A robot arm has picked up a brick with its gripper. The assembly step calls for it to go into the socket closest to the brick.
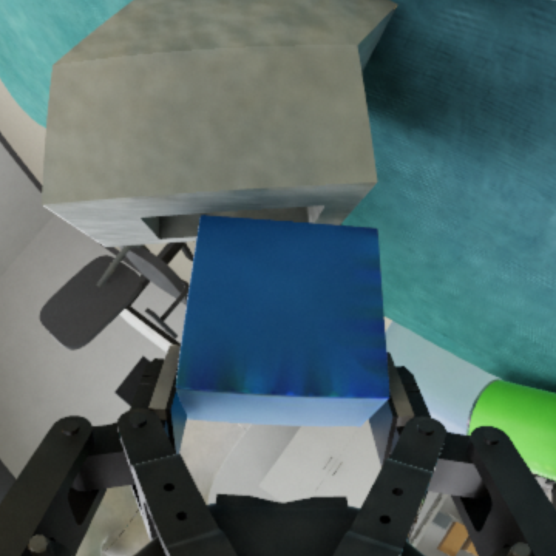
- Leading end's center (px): (285, 250)
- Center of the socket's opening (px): (233, 223)
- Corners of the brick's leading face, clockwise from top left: (200, 213), (378, 227), (356, 280), (204, 270)
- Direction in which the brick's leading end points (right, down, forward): [0.01, -0.83, 0.56]
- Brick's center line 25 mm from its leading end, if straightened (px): (291, 316)
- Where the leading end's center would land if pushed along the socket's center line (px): (282, 214)

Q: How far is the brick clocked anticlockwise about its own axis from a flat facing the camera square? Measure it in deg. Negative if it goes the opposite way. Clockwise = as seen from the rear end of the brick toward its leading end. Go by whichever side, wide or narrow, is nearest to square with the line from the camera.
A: -5

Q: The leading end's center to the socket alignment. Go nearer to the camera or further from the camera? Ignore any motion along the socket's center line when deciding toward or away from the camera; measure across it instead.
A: Further

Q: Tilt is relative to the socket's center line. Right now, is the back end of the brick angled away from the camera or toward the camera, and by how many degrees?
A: Toward the camera, 24 degrees

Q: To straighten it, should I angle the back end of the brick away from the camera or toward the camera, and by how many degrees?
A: Away from the camera, 24 degrees

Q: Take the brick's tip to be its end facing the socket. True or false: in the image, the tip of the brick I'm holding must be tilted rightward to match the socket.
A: False

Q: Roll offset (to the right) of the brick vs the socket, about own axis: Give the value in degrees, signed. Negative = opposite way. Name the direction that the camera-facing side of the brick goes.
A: 2
